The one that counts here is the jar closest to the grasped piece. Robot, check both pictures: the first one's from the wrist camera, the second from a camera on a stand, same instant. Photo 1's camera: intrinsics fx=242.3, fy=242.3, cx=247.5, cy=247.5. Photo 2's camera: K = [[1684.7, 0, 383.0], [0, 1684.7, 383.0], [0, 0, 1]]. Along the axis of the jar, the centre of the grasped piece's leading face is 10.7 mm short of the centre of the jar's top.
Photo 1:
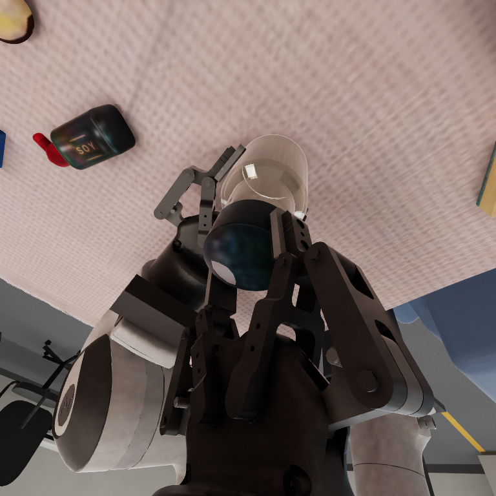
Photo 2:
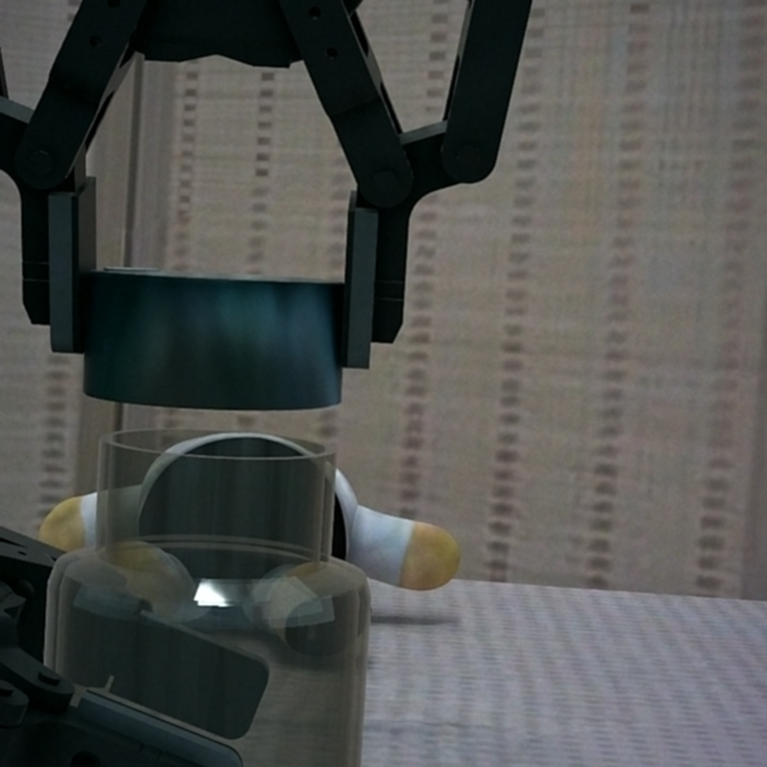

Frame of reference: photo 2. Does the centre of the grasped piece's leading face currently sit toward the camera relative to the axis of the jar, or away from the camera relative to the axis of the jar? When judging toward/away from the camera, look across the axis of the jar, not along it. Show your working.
Photo 2: leading end at (213, 397), jar at (219, 442)
Photo 1: leading end at (254, 235), jar at (256, 224)
Let g be the gap along the axis, d the offset away from photo 2's camera, and s the offset to the right in photo 2
s ≈ -2.1 mm
In photo 2 it looks 10.5 mm out along the axis: 0.99 g + 0.12 d = 10.5
In photo 1 it looks 0.4 mm across the axis (right is positive): -0.92 d + 0.39 s = 0.4
Solving: g = 10.8 mm, d = -1.3 mm
=> toward
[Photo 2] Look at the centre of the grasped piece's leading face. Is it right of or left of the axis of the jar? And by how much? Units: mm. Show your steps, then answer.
Leading end at (213, 397), jar at (219, 442)
Gap along the axis ≈ 10.7 mm
Pushed straight on, it lands at (210, 443)
Its miss has a component of 9.1 px left
Scale that way ≈ 4.31 px/mm
Offset = 9.1 / 4.31 = 2.1 mm
=> left, 2.1 mm
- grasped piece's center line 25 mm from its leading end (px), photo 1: (247, 258)
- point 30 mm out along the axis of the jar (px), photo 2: (226, 314)
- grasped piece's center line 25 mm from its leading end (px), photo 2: (217, 289)
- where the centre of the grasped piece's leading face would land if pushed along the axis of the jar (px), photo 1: (256, 227)
